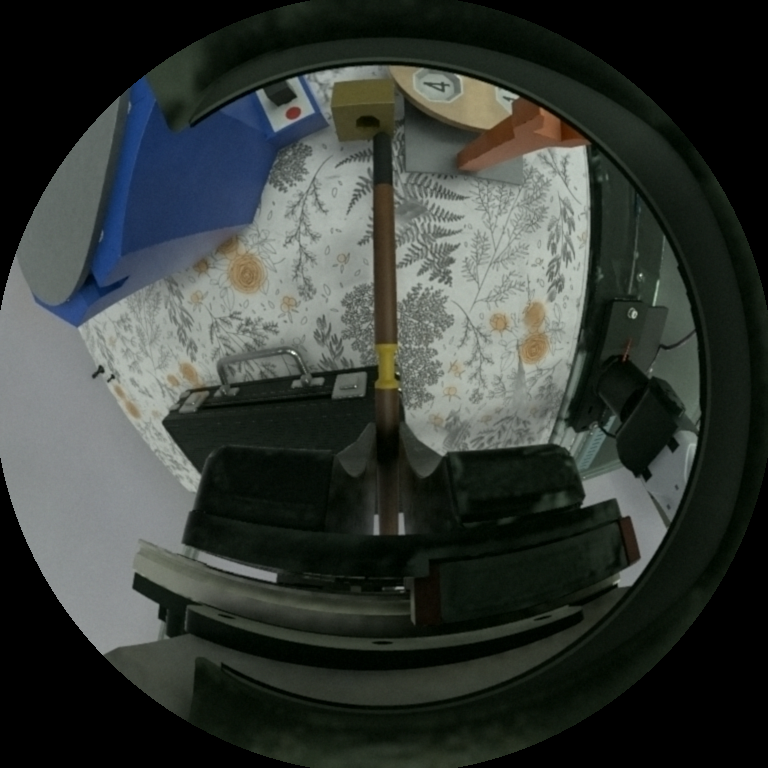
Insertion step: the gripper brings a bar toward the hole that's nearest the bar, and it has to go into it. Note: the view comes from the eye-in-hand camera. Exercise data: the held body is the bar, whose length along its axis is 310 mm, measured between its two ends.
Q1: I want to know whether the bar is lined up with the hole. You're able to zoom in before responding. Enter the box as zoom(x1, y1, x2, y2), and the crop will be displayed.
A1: zoom(340, 100, 440, 200)
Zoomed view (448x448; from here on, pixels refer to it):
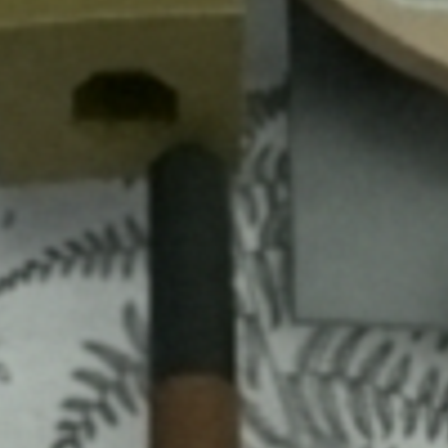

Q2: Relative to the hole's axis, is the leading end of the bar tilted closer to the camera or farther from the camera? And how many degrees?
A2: Farther, 0.4°

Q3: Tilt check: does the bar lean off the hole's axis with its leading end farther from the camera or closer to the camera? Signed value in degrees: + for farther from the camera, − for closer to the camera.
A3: 0.4

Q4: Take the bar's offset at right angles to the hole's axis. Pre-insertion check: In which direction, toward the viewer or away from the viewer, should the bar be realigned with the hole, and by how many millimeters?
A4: Toward the viewer, 10 mm
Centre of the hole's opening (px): (122, 106)
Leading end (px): (188, 160)
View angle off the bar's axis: 42.8°
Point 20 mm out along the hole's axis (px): (121, 191)
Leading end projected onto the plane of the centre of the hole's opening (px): (188, 151)
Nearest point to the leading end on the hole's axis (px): (122, 115)
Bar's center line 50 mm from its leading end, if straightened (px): (196, 401)
